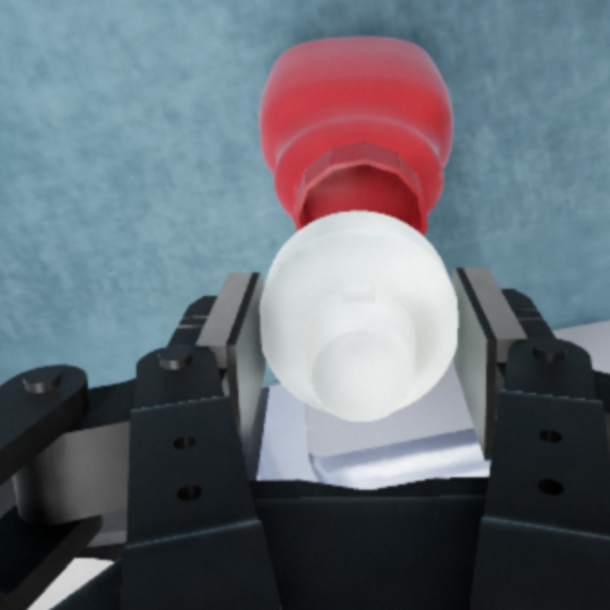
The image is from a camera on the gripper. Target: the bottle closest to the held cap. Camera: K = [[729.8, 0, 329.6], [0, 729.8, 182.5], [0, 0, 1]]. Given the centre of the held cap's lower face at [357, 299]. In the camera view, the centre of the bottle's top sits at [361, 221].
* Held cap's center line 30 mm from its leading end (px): [360, 362]
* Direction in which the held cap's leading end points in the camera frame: [0.02, -0.23, 0.97]
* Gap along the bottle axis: 34.2 mm
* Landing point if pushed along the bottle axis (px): [355, 230]
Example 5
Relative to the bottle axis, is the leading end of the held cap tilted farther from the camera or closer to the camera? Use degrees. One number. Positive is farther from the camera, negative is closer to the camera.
+10.2
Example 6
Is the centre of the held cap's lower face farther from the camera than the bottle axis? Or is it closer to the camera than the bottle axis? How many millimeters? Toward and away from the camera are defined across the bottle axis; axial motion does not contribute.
Farther, 2.5 mm
